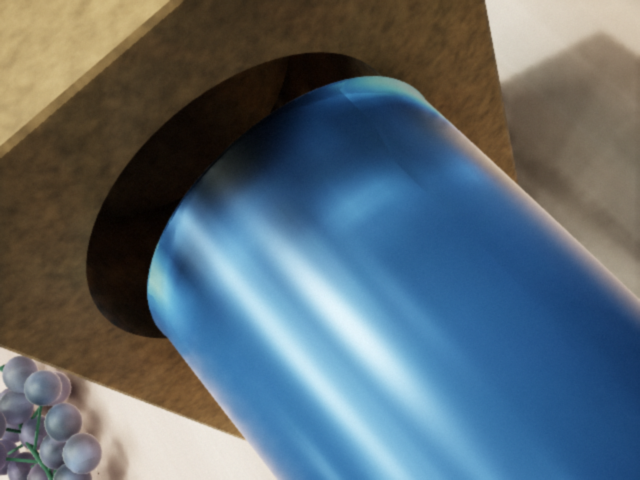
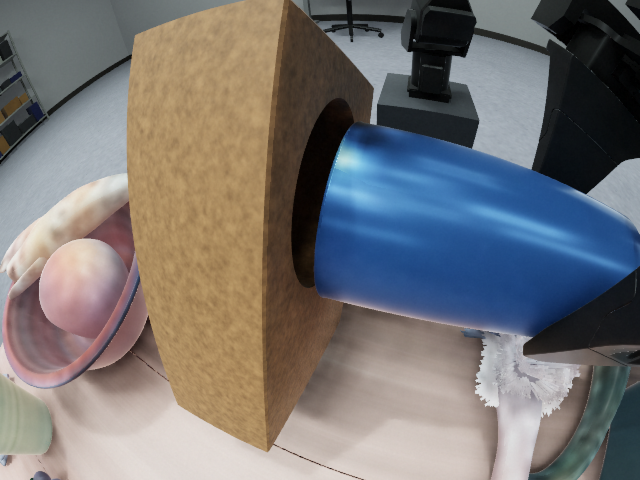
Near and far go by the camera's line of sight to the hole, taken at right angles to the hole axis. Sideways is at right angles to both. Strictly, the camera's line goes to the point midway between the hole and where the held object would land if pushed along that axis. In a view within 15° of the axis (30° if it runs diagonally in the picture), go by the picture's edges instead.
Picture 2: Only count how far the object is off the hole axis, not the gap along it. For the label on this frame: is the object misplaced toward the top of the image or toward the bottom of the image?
Bottom

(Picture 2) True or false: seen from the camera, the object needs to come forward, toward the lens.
True

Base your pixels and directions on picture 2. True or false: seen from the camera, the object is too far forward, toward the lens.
False
